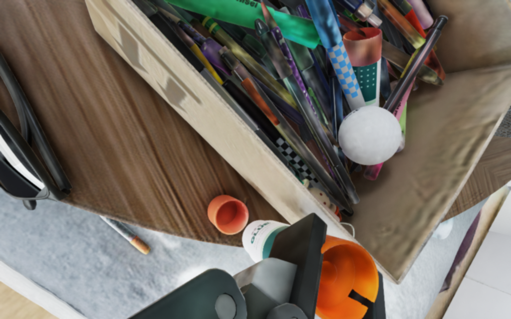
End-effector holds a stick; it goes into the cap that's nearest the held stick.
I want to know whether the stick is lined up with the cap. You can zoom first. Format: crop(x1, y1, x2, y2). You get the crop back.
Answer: crop(190, 180, 300, 290)
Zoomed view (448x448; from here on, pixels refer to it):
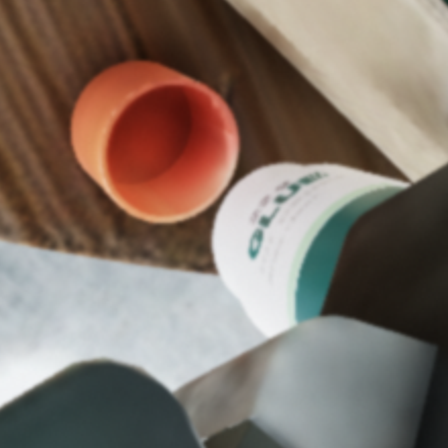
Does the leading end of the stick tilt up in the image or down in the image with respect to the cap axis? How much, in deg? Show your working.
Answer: Leading end at (284, 238)
20 mm back along its center line: (323, 258)
If it were straight, that would be at (339, 277)
The difference has a component of 20.8 px up in the image
At about 6.93 px/mm, that's 20.8 / 6.93 = 3.0 mm
Its back end leans asin(3.0 / 20) = 9° that way, so its leading end points down in the image
Answer: Down, 9°
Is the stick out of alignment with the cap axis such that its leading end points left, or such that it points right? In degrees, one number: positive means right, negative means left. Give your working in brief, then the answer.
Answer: Leading end at (284, 238)
20 mm back along its center line: (323, 258)
If it were straight, that would be at (339, 277)
The difference has a component of 15.3 px left
At about 6.42 px/mm, that's 15.3 / 6.42 = 2.4 mm
Its back end leans asin(2.4 / 20) = 7° that way, so its leading end points right
Answer: 7
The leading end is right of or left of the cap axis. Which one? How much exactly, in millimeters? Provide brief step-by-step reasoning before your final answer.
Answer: Leading end at (284, 238), cap at (171, 150)
Gap along the axis ≈ 32.1 mm
Pushed straight in, it lands at (216, 188)
Its miss has a component of 45.0 px right
Scale that way ≈ 5.24 px/mm
Offset = 45.0 / 5.24 = 8.6 mm
Answer: Right, 8.6 mm
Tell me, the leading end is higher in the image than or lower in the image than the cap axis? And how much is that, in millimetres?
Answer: Lower, 7.8 mm
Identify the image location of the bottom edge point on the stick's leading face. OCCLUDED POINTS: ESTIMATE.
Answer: (287, 314)
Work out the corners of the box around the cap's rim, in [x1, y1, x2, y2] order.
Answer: [106, 85, 232, 215]
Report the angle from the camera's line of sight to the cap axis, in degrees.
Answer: 22°
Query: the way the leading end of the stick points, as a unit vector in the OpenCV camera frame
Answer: [-0.26, 0.12, 0.96]
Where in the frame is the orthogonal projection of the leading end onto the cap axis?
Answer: (234, 194)
